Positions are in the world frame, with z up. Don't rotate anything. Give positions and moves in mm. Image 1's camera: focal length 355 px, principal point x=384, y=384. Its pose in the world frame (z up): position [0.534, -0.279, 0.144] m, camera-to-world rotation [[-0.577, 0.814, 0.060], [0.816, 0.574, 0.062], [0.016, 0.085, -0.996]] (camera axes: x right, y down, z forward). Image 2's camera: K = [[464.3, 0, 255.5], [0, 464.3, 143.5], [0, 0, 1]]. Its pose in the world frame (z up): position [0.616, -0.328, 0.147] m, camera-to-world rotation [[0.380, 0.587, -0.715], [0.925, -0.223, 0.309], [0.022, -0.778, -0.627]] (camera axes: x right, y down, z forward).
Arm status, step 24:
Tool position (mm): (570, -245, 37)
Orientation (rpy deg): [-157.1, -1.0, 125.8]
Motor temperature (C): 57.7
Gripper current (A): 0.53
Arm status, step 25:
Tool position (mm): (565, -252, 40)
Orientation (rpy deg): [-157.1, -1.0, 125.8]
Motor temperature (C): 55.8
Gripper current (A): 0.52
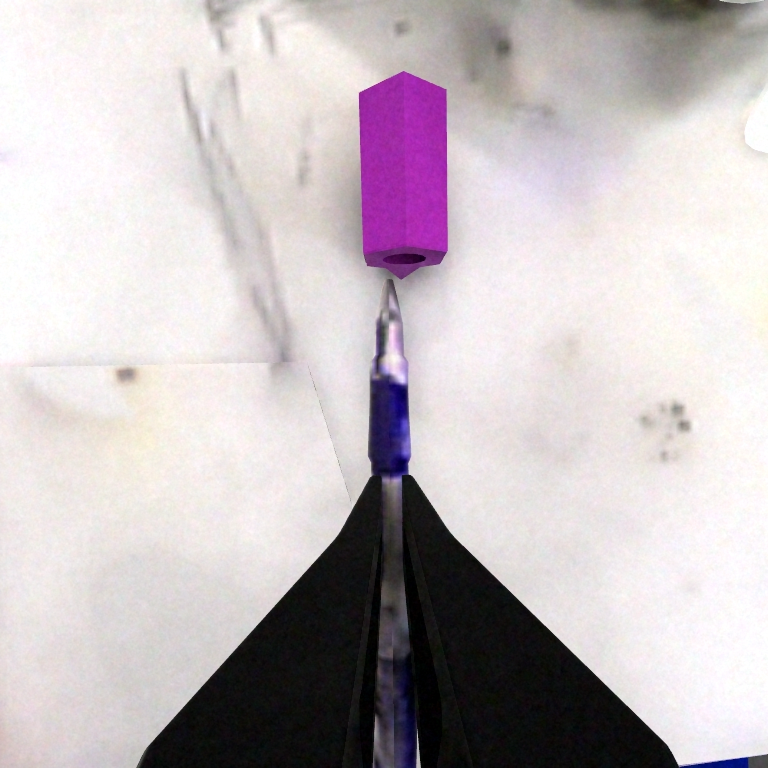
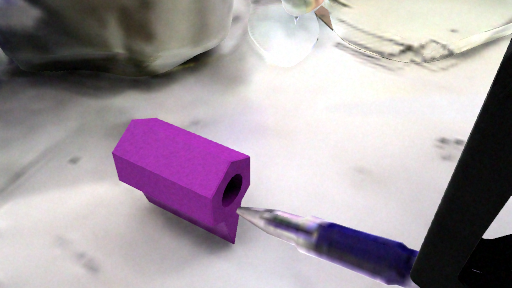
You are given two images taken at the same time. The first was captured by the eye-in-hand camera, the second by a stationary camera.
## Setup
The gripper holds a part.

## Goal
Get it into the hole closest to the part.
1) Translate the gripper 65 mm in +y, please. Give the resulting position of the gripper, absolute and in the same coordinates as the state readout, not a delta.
(565, -187, 40)
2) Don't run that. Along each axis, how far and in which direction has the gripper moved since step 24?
(-5, -7, 3)
